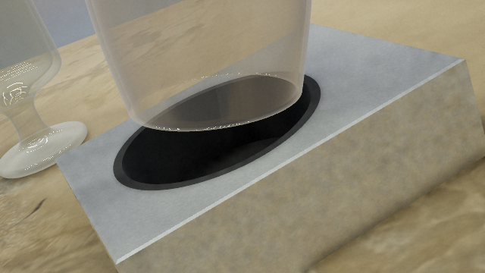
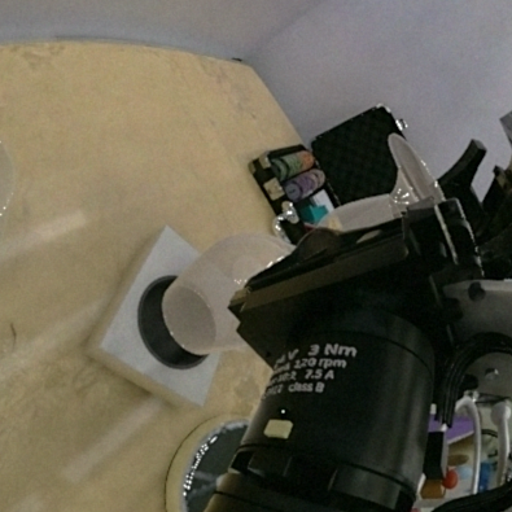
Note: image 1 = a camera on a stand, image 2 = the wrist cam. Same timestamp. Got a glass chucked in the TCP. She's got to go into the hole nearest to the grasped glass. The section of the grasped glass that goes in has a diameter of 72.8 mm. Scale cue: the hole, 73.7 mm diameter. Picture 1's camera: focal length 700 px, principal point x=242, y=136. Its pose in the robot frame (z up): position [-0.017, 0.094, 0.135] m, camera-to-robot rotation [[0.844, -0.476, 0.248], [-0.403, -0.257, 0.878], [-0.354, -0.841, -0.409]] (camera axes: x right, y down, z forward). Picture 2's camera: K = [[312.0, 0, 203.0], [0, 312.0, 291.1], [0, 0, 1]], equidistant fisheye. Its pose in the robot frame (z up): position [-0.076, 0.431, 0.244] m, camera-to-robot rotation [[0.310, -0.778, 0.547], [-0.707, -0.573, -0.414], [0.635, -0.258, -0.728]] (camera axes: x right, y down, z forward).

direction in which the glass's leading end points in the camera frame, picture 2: [-0.71, 0.43, 0.56]
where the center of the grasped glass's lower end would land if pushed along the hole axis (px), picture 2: x=184, y=320
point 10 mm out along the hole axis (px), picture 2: x=187, y=319
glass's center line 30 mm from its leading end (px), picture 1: x=203, y=17

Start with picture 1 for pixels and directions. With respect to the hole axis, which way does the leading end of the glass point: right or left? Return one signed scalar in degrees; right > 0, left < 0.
-15

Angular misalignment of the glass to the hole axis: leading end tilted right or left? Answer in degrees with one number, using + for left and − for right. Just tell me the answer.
+15
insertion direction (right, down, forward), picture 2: [-0.64, 0.26, 0.73]
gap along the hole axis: 0.98 cm
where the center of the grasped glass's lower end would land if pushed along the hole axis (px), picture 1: x=225, y=123
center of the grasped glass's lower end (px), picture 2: x=191, y=318
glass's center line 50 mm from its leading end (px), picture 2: x=238, y=292
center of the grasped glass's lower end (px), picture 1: x=215, y=100

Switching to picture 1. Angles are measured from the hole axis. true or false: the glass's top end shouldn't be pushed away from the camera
true

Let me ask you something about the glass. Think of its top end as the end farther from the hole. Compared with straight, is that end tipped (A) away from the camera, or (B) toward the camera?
A
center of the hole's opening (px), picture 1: x=214, y=125
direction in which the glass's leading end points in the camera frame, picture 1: [0.12, 0.93, 0.35]

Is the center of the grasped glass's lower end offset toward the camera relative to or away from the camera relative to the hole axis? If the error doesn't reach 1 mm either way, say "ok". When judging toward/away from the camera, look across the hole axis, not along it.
toward

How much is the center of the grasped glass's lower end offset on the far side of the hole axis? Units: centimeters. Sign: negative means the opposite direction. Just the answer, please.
-0.28
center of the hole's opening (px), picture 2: x=180, y=321
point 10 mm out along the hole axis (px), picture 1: x=204, y=101
